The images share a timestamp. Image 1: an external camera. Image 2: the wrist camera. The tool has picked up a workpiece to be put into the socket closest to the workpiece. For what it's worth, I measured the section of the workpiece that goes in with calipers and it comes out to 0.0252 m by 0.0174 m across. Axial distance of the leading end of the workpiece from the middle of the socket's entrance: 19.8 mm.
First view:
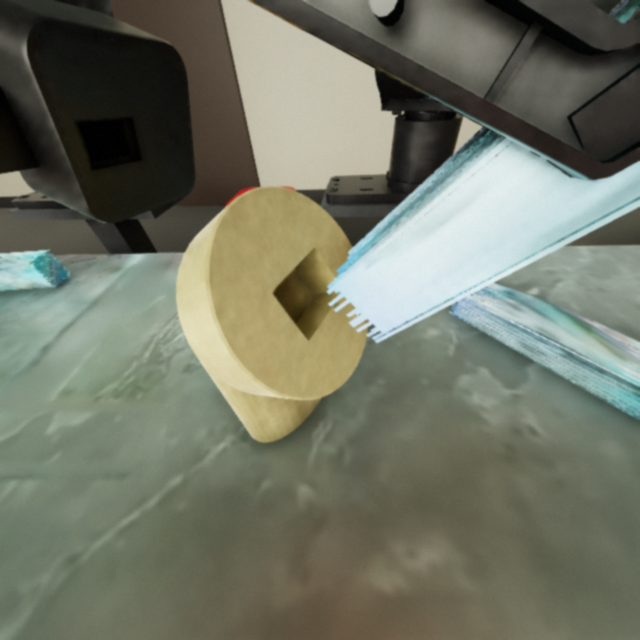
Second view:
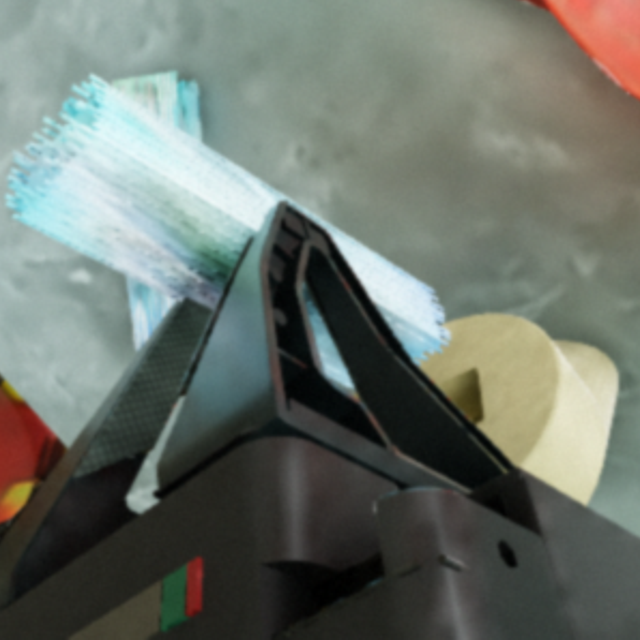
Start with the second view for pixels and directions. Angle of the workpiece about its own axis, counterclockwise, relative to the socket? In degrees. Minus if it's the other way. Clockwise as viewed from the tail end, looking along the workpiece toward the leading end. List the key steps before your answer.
Across its leading end, its midline runs from (369, 373) to (446, 320)
Matched to the socket, that would run from (369, 373) to (446, 319)
So it's rolled about 0°
So: 0
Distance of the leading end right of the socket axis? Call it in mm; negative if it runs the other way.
5.7
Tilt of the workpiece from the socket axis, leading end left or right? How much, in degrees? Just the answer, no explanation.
Right, 15°
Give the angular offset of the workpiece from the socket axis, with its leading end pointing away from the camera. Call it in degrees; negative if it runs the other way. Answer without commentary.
12
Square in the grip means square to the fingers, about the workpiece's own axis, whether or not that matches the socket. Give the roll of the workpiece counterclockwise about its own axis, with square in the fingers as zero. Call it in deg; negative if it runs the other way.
0
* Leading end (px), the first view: (359, 293)
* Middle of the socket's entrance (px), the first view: (312, 291)
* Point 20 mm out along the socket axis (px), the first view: (363, 276)
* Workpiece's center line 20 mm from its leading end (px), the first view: (425, 243)
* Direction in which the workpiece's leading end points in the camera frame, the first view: [-0.59, 0.45, 0.67]
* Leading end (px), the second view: (406, 347)
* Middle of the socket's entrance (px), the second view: (433, 414)
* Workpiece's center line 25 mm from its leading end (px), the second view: (334, 306)
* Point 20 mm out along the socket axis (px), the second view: (387, 361)
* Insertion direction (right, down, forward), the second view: [0.61, 0.72, 0.34]
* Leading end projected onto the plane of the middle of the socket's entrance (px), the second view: (451, 400)
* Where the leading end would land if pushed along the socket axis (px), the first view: (307, 305)
